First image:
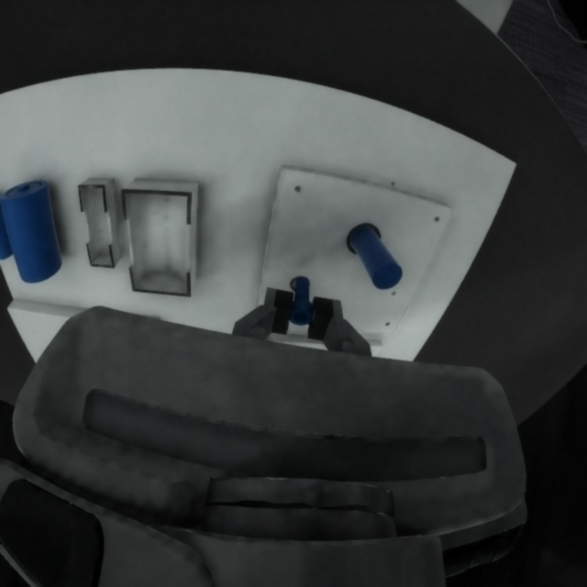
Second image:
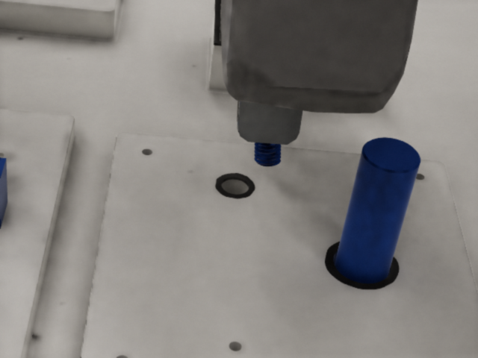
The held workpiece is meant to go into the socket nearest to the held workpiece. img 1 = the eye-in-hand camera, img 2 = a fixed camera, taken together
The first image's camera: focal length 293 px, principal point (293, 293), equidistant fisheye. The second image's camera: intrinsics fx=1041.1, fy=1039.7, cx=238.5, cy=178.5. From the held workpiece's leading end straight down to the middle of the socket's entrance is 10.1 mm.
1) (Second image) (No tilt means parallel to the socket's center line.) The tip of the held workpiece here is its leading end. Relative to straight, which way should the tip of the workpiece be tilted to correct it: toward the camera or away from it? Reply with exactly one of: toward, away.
away

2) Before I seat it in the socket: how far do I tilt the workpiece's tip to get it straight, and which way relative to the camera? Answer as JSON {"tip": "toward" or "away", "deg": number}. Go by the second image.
{"tip": "away", "deg": 7}

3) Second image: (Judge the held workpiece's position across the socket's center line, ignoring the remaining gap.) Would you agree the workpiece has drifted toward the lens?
No

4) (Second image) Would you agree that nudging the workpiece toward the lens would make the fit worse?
No

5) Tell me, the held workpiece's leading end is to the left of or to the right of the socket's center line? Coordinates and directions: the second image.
Right

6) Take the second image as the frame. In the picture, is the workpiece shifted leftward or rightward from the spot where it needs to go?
It's shifted rightward.
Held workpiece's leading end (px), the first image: (302, 282)
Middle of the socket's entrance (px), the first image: (299, 284)
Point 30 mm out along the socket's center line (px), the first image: (305, 316)
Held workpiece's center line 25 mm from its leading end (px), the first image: (301, 313)
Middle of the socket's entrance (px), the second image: (235, 185)
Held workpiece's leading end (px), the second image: (267, 160)
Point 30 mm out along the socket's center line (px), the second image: (246, 107)
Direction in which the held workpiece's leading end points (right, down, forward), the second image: [0.01, 0.87, 0.50]
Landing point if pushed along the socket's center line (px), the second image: (263, 185)
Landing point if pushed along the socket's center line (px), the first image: (300, 272)
